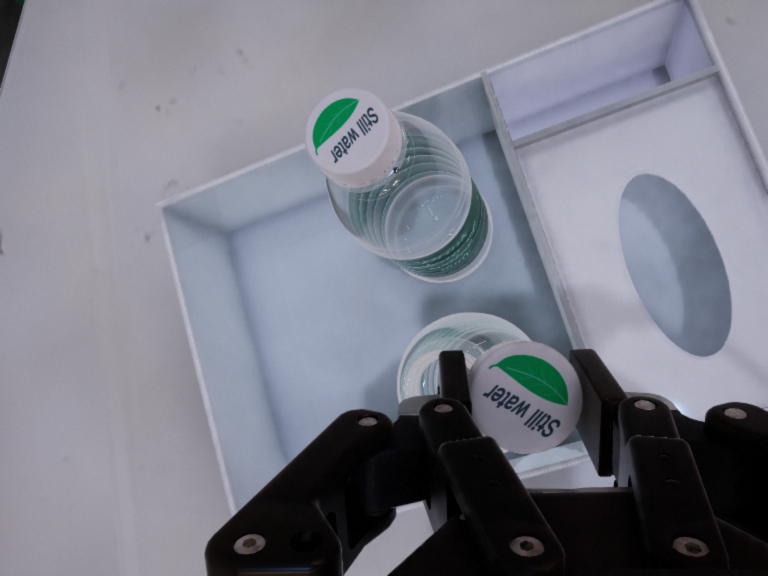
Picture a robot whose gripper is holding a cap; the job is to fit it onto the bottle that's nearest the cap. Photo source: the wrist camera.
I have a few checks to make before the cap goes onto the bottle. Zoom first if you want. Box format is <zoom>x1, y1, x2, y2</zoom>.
<zoom>370, 226, 720, 576</zoom>
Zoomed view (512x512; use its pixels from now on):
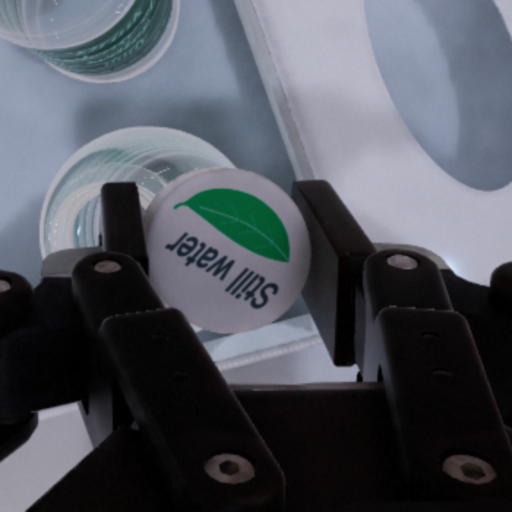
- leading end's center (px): [216, 246]
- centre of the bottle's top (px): [105, 238]
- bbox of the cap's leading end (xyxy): [137, 167, 296, 326]
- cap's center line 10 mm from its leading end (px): [224, 249]
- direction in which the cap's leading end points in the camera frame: [0.04, 0.11, 0.99]

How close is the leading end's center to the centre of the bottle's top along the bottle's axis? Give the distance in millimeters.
Hard to tell when looking along the axis: roughly 0 to 9 mm. A look from the side would settle it.
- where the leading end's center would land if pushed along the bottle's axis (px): [218, 245]
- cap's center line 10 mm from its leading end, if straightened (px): [213, 248]

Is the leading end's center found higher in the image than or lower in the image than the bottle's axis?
lower

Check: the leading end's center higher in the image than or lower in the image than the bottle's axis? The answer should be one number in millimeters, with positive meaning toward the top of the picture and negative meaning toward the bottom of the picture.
-1.3

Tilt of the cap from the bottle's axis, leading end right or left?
left

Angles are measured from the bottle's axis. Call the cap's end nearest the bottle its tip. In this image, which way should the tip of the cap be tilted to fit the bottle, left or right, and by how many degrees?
Right, 12.1 degrees
